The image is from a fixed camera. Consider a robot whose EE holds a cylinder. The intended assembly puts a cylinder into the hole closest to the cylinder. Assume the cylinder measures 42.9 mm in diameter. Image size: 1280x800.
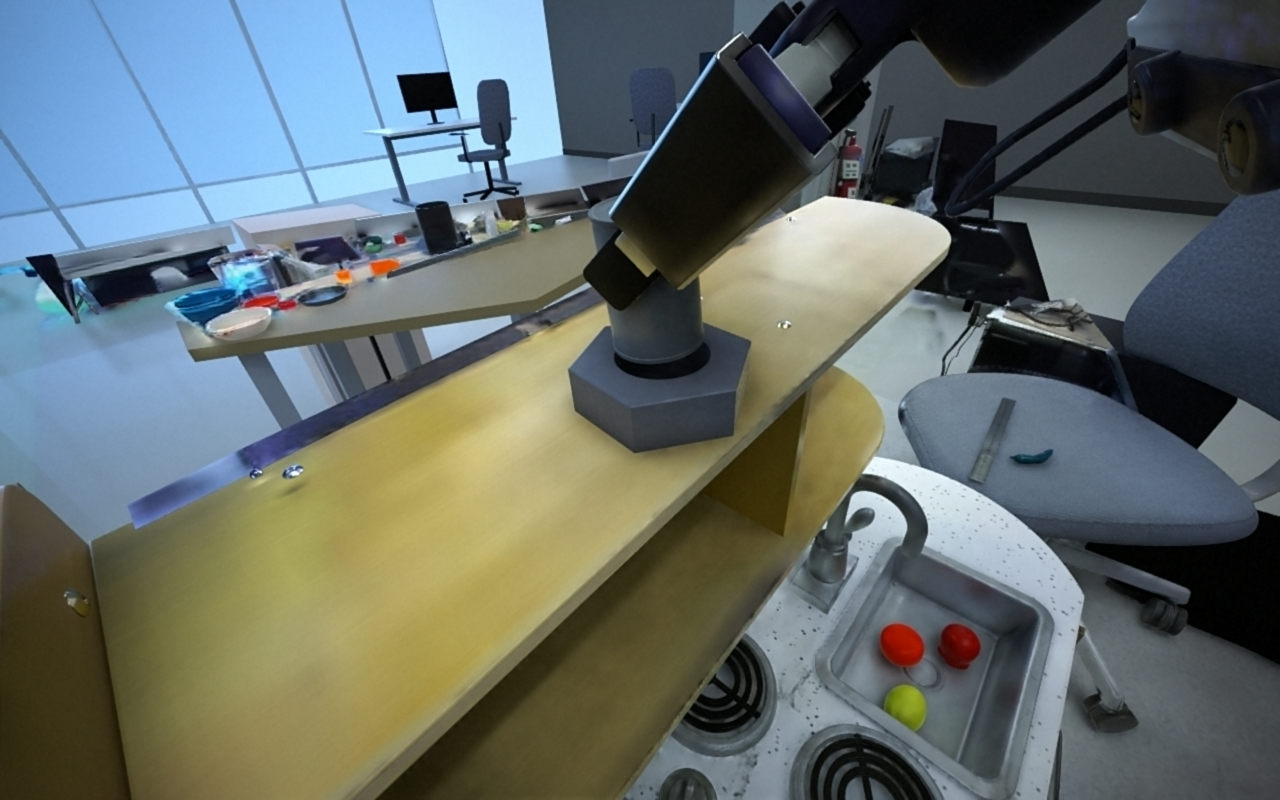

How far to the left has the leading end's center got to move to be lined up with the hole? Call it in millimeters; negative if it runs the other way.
-1.2

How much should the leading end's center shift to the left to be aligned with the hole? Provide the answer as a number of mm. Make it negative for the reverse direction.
-1.2

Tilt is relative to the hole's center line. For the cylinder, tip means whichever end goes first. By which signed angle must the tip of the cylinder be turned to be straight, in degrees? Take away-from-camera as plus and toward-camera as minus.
-2°

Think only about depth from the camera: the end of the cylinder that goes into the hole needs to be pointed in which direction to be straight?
Toward the camera

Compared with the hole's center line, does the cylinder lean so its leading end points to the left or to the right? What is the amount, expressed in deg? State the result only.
4° right

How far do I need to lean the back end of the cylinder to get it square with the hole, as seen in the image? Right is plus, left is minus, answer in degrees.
4°

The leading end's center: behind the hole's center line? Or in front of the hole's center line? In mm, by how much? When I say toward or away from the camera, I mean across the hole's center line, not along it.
7.5 mm behind

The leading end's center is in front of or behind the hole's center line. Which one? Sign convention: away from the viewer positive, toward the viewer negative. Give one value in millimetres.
7.5
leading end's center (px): (658, 339)
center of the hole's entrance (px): (661, 353)
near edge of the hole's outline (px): (663, 379)
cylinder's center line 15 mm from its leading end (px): (654, 310)
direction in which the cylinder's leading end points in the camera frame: [0.14, 0.79, 0.59]
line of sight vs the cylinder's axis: 60°
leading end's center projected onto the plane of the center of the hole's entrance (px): (659, 346)
